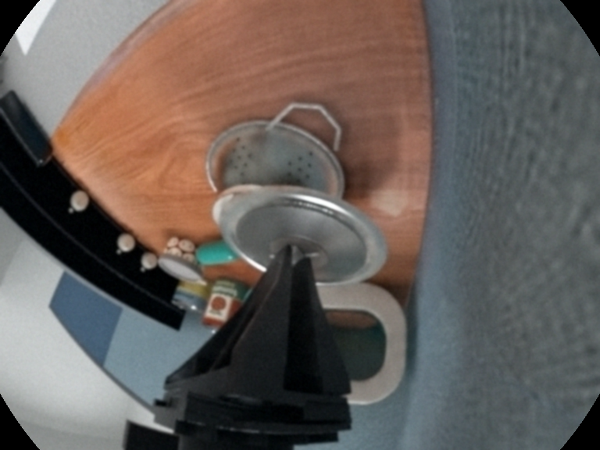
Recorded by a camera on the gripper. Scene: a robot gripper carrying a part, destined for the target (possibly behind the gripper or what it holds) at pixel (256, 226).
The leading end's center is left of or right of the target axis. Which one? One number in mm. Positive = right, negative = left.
29.9
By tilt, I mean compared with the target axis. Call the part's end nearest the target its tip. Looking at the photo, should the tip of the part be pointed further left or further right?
It should be pointed further left.
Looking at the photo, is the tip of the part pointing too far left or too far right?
It's pointing too far right.
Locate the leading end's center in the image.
[299, 248]
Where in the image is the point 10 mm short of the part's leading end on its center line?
[296, 262]
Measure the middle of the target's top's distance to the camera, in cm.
15.4 cm
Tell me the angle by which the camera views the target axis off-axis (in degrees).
57°
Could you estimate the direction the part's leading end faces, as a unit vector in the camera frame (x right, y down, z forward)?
[0.21, -0.79, 0.58]
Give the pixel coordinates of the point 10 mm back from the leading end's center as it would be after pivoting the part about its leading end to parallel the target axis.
[296, 263]
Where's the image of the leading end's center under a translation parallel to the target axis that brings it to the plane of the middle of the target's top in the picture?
[302, 233]
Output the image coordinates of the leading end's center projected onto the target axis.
[251, 240]
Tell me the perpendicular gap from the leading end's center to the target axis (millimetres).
30.4 mm
